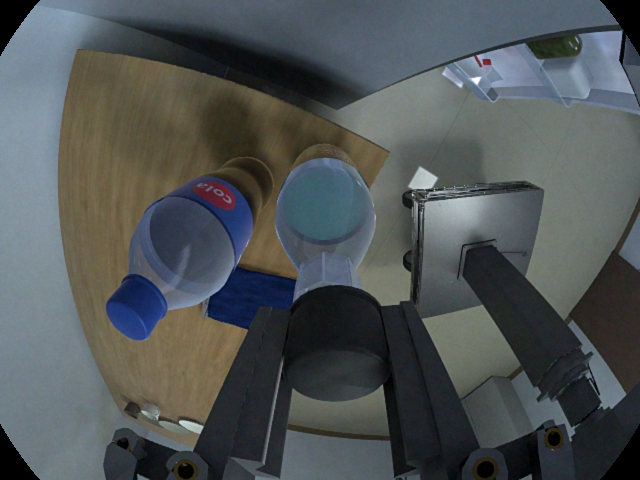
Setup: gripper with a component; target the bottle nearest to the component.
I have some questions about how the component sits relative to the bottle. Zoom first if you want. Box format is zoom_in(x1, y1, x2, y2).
zoom_in(240, 230, 400, 390)
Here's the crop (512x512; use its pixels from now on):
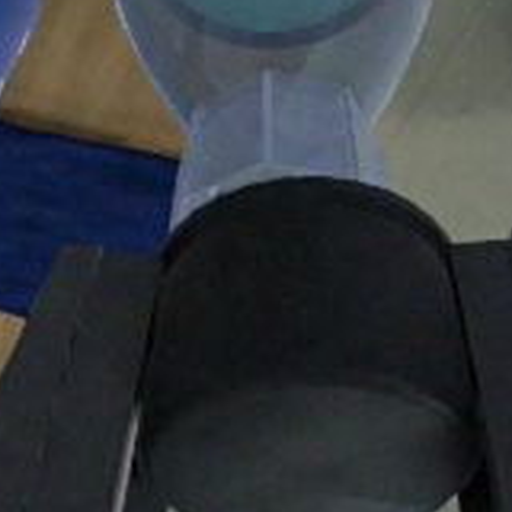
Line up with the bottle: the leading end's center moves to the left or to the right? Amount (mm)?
Left, 2.9 mm
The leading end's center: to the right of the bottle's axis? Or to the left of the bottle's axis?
Right
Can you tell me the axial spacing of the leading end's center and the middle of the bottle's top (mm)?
10.0 mm
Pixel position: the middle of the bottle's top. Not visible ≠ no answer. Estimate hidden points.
(280, 255)
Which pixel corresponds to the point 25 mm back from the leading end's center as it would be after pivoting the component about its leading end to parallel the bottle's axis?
(315, 474)
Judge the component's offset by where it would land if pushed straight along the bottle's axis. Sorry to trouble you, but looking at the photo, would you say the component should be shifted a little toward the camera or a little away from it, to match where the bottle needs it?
away
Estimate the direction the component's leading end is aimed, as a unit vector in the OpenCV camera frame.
[0.02, -0.45, 0.89]
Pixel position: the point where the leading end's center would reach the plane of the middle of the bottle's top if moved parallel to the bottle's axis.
(302, 244)
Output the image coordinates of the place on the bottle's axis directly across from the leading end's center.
(282, 310)
